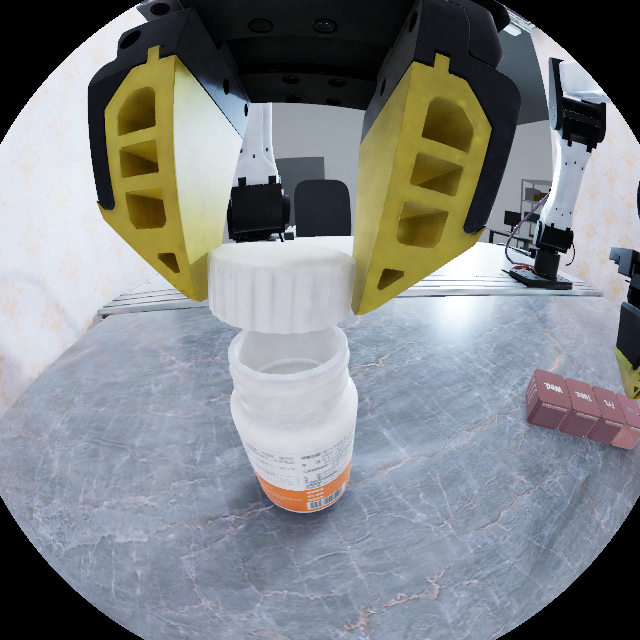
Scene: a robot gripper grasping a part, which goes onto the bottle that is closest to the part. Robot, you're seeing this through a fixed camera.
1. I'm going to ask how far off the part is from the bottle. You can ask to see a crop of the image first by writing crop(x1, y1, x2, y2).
crop(90, 160, 360, 430)
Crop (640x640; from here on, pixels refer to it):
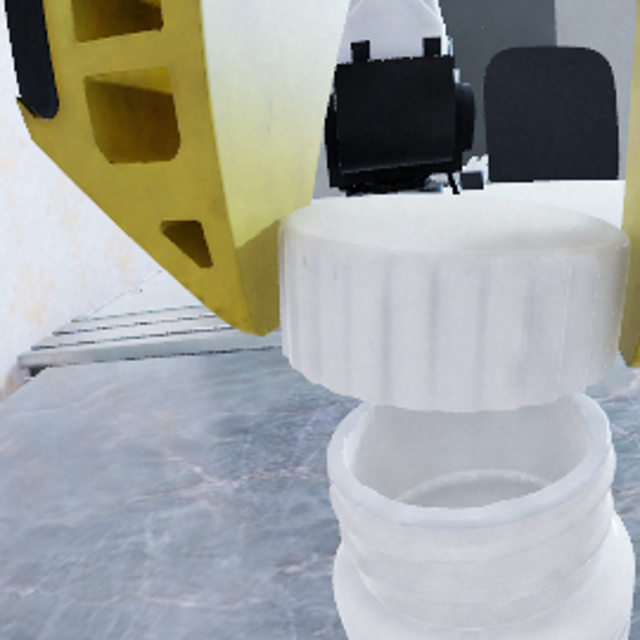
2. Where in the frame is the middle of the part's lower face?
(450, 333)
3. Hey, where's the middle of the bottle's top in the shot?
(466, 430)
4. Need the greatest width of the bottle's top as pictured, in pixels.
288
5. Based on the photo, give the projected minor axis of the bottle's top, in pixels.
153
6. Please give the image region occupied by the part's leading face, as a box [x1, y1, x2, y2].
[282, 286, 615, 412]
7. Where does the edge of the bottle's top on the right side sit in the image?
(608, 414)
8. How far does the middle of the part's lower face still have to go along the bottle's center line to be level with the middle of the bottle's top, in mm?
11 mm
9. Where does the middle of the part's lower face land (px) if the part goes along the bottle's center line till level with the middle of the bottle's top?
(457, 408)
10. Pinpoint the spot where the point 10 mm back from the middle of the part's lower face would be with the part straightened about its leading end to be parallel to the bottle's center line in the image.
(443, 255)
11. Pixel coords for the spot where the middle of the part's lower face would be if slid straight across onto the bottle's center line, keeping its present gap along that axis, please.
(458, 350)
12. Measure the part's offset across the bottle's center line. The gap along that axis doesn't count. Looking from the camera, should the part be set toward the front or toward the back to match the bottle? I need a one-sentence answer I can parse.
It should be set toward the front.
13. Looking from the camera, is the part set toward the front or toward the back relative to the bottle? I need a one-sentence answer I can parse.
It is set toward the back.
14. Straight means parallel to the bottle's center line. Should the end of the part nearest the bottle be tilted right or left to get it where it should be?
right
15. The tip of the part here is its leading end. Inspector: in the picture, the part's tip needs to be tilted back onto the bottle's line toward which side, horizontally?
Right
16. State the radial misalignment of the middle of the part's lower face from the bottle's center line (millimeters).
6
